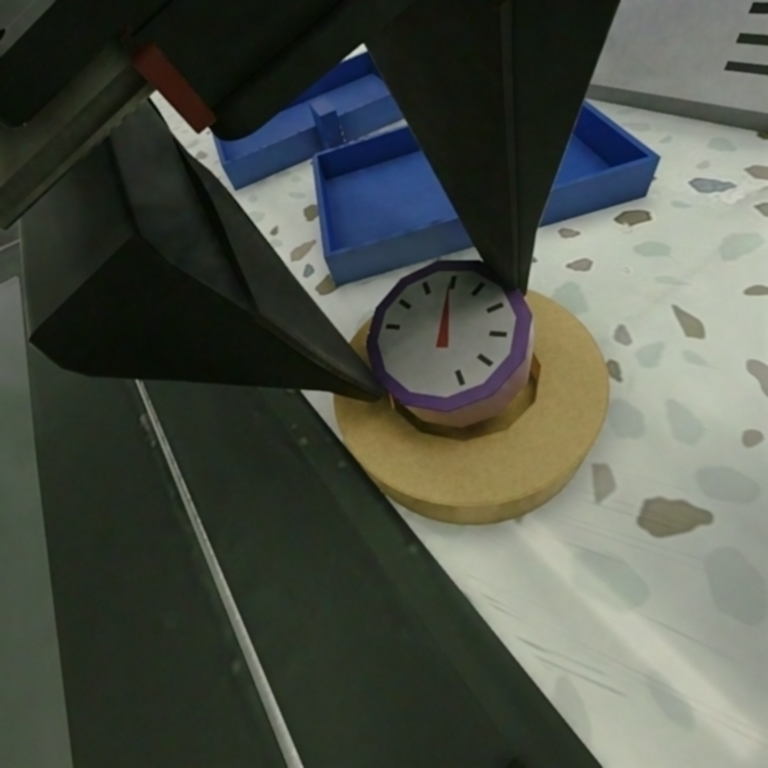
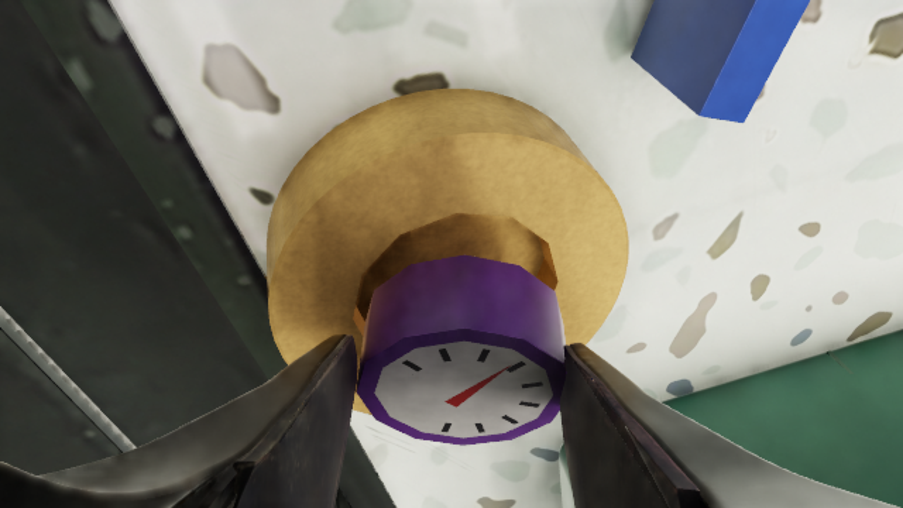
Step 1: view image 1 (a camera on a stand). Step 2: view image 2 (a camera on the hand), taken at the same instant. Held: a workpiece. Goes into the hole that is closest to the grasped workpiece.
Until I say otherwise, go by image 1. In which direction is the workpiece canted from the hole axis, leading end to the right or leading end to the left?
right

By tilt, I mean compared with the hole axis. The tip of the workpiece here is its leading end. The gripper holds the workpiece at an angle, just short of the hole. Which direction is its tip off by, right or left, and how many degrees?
Right, 9 degrees

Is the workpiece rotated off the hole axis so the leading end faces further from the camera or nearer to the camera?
further

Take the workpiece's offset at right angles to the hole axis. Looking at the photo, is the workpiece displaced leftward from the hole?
Yes

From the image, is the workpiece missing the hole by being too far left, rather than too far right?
Yes
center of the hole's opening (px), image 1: (459, 371)
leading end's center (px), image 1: (456, 356)
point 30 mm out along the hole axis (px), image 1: (454, 309)
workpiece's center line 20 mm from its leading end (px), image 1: (442, 330)
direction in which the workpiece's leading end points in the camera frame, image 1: [0.36, 0.31, 0.88]
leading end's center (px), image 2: (464, 322)
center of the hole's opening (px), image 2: (458, 299)
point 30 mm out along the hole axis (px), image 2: (491, 390)
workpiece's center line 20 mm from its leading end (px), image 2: (463, 394)
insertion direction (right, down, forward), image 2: [-0.23, -0.60, 0.76]
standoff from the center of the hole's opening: 8 mm
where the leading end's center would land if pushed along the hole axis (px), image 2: (455, 299)
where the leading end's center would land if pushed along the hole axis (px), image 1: (457, 371)
